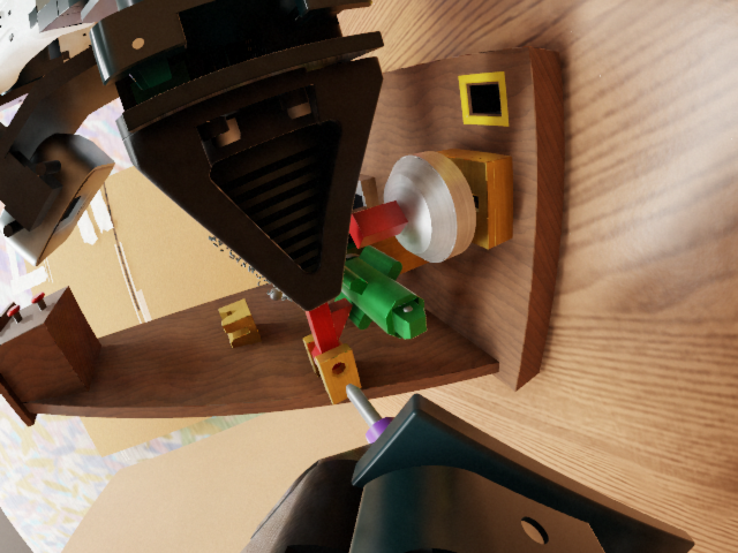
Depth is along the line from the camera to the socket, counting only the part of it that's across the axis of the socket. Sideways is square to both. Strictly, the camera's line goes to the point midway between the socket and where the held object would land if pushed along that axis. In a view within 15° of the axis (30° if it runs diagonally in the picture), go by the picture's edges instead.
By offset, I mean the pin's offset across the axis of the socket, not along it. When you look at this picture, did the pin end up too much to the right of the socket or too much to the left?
left
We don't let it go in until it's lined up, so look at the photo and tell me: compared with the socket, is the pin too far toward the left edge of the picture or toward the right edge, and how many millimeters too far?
Toward the left edge, 1.1 mm
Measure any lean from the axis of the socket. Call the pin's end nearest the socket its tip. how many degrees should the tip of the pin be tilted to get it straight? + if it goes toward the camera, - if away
-7.2°
